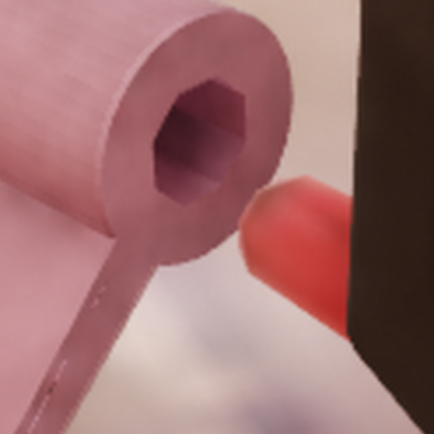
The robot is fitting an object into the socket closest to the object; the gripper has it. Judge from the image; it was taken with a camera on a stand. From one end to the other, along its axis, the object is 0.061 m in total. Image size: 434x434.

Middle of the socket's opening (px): (200, 141)
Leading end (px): (251, 206)
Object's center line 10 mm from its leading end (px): (342, 263)
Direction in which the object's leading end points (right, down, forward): [-0.72, -0.51, 0.48]
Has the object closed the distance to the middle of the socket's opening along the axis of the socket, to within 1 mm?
No
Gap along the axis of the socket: 5.4 mm
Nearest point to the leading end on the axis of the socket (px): (247, 164)
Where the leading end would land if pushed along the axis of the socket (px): (204, 183)
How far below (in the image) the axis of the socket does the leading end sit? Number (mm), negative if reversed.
2.9
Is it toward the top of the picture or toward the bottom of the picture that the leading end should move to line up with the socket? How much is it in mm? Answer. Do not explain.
Up, 2.9 mm
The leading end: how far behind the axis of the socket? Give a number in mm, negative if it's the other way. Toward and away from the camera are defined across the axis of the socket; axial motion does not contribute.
2.7
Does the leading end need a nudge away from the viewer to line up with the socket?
No
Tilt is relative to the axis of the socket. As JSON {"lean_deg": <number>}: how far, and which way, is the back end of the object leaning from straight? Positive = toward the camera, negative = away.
{"lean_deg": -6}
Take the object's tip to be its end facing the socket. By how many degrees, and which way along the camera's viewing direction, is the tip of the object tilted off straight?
6° toward the camera
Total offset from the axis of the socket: 4.0 mm
